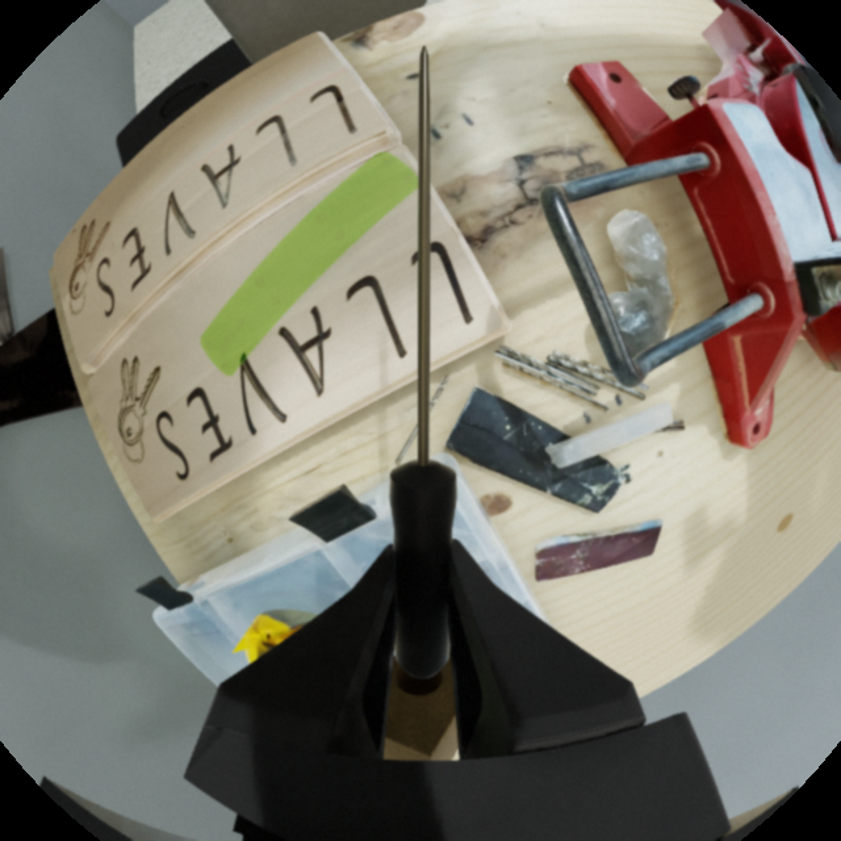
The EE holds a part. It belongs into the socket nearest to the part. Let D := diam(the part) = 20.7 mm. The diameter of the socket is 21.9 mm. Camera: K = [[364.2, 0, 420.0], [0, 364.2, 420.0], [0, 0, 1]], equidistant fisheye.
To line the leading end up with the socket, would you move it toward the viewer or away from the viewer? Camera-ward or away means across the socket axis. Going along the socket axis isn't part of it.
Away
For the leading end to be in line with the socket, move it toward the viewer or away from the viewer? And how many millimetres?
11.1 mm away
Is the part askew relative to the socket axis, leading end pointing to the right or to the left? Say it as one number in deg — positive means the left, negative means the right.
1
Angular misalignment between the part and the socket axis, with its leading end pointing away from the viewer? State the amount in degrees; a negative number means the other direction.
5
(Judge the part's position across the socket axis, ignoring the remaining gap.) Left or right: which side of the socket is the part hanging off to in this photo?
right
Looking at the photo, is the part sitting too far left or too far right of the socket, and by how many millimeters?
Too far right, 1.4 mm
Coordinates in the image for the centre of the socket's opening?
[419, 677]
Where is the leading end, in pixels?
[422, 665]
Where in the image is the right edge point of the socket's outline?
[443, 676]
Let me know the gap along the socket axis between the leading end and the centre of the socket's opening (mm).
22.8
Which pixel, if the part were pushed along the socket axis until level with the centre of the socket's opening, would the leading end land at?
[423, 695]
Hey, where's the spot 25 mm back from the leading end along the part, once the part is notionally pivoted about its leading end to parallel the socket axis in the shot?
[420, 623]
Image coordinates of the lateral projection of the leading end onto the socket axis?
[417, 646]
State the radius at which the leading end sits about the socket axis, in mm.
11.2
